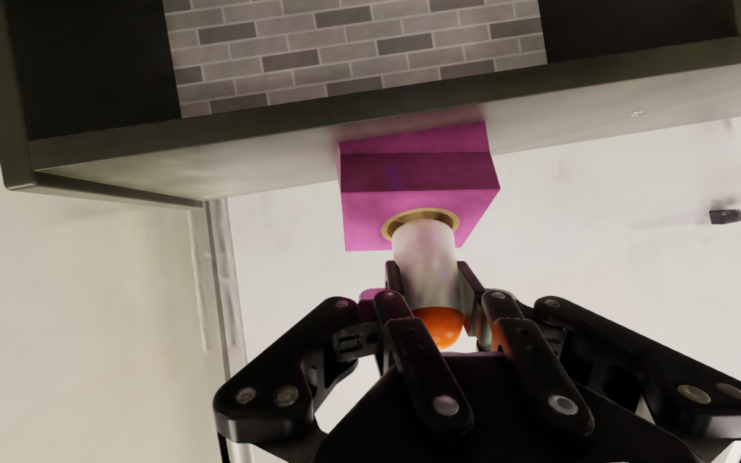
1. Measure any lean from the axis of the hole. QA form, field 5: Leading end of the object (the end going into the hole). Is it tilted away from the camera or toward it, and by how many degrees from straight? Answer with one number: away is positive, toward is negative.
6°

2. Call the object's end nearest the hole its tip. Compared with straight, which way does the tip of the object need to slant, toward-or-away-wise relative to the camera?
Toward the camera

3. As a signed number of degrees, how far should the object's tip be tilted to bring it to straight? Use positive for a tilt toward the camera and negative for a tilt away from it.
+6°
